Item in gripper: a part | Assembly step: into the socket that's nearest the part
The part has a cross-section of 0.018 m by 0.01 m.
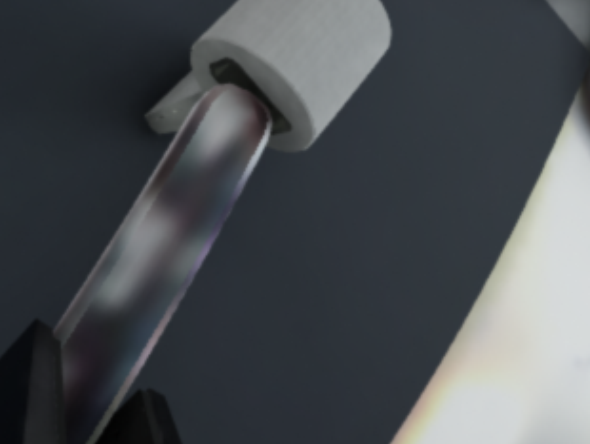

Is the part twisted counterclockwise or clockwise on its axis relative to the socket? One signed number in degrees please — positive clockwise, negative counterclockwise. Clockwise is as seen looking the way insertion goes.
-9
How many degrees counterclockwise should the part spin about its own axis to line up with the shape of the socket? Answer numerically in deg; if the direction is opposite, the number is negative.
-9
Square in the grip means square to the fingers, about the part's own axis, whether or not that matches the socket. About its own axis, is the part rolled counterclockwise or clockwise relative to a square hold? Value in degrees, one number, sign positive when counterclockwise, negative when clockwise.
8
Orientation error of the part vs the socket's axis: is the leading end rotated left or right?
Left
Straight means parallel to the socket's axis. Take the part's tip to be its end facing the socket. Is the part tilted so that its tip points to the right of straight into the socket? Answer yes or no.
no
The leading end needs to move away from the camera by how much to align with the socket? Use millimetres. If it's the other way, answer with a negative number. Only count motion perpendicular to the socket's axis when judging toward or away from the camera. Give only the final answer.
1.2
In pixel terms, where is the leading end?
x=245, y=96
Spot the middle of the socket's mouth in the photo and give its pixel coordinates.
x=249, y=97
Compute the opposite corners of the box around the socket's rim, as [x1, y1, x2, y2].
[215, 63, 285, 130]
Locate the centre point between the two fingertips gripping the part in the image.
x=66, y=400
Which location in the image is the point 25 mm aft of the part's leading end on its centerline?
x=196, y=183
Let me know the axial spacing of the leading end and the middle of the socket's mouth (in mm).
1.0
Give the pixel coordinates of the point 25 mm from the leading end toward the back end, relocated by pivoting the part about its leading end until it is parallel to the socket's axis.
x=176, y=169
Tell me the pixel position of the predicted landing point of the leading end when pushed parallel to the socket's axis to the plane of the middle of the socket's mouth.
x=248, y=94
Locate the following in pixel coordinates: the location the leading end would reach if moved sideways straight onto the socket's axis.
x=246, y=100
